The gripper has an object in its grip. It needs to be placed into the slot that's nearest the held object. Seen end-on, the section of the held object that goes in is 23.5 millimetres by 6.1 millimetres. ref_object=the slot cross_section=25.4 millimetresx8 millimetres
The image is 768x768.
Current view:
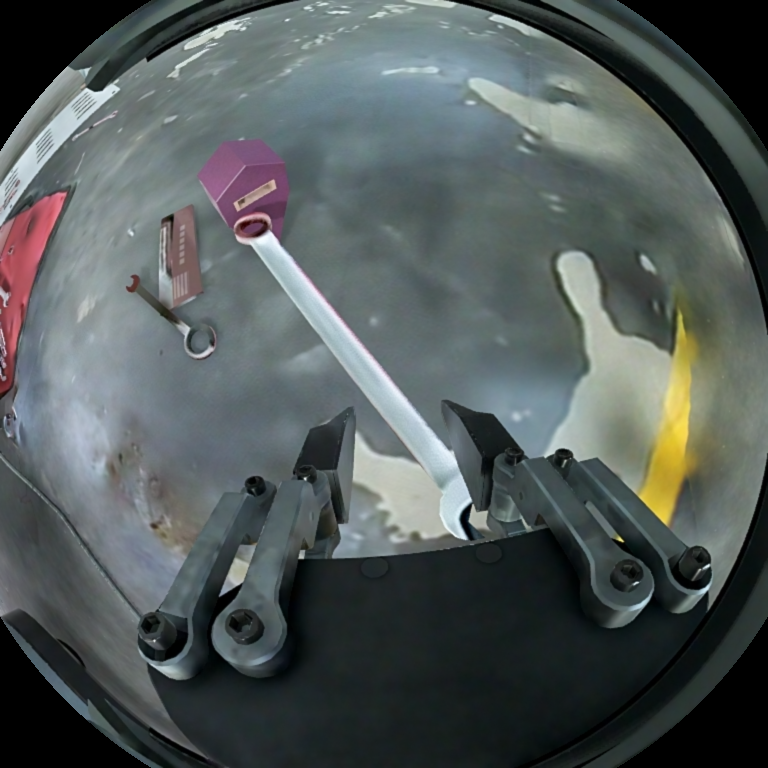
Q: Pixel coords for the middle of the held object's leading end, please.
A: (245, 218)
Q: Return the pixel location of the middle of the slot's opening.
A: (255, 195)
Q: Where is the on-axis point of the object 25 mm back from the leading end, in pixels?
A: (261, 239)
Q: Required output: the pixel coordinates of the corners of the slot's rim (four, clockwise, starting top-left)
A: (237, 201), (270, 181), (272, 189), (240, 208)
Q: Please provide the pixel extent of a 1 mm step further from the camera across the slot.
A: 1.0
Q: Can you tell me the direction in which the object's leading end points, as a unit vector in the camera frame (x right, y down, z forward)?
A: [-0.62, -0.77, 0.17]
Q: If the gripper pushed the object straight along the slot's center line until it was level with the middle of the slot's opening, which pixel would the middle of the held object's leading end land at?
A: (237, 208)
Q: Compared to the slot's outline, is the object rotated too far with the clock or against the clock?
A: with
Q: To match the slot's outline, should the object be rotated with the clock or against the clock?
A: against
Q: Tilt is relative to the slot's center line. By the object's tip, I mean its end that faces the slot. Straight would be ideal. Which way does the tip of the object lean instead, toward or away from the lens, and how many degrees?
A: Away from the lens, 9°
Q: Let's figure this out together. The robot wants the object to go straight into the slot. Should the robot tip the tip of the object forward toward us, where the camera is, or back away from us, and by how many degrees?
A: Forward toward us, 9 degrees.
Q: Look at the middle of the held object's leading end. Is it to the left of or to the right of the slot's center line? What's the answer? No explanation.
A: left
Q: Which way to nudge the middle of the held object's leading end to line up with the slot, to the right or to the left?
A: right
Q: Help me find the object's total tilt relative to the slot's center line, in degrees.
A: 9
